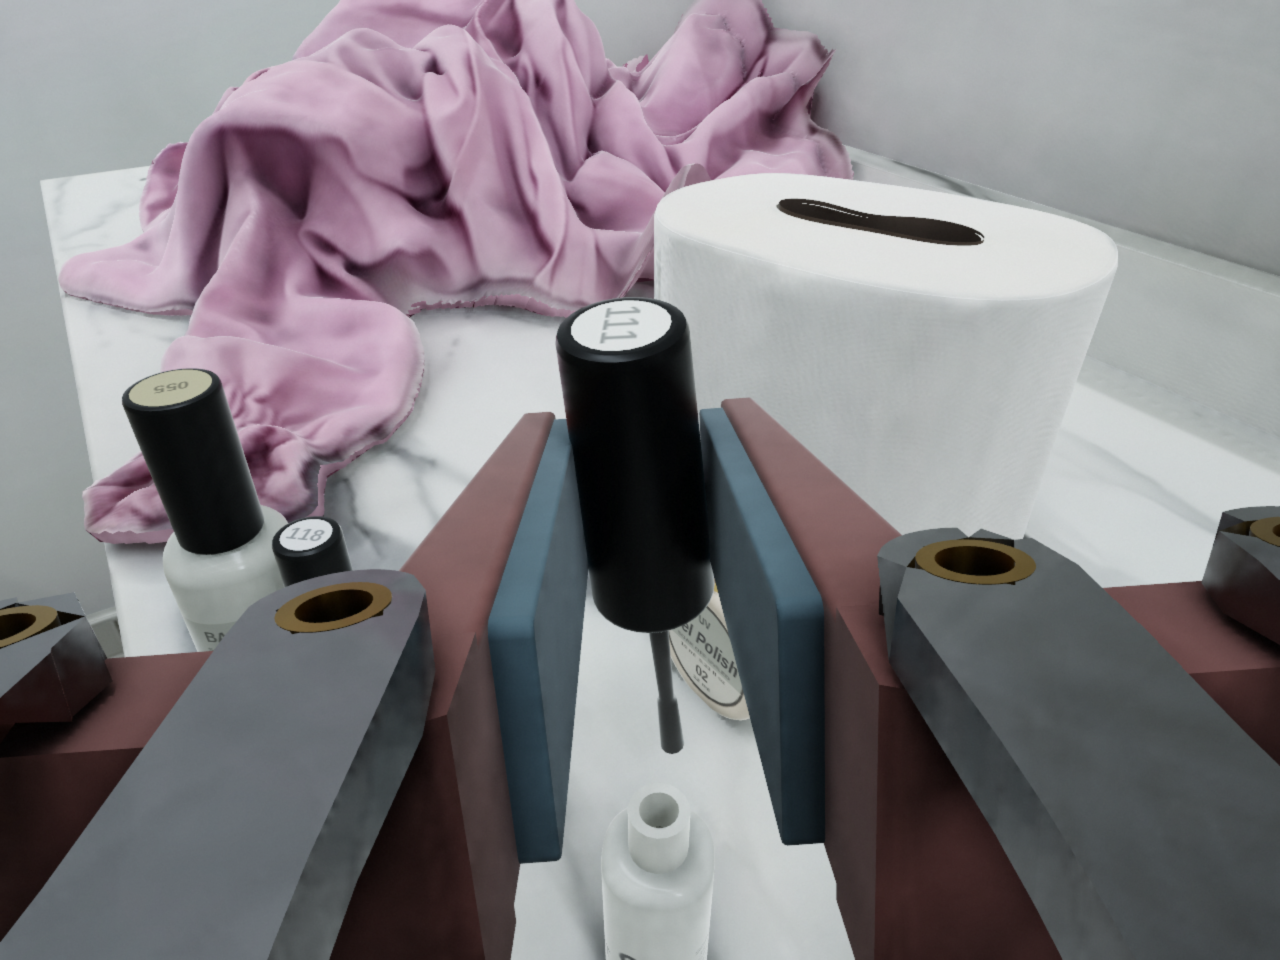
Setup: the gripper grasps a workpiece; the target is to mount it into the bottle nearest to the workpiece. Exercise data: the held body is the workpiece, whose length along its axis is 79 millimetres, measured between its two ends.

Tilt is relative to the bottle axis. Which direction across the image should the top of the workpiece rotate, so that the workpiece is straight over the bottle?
Right
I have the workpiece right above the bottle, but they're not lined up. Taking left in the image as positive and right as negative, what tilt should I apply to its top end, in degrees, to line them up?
-5.1°
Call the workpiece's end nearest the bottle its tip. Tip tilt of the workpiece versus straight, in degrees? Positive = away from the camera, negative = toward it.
+4.7°
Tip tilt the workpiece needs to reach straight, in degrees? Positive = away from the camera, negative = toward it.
-4.7°
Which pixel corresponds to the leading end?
(672, 743)
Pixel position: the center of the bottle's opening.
(659, 810)
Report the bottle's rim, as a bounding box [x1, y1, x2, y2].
[638, 792, 679, 828]
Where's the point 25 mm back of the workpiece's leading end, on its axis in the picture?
(660, 646)
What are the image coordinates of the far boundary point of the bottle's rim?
(659, 792)
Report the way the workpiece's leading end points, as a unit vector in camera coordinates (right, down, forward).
[0.09, 0.77, 0.63]
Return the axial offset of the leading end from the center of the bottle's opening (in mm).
18.0
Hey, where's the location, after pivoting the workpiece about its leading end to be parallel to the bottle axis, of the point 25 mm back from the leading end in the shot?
(675, 636)
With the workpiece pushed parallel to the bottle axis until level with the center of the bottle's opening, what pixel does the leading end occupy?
(670, 808)
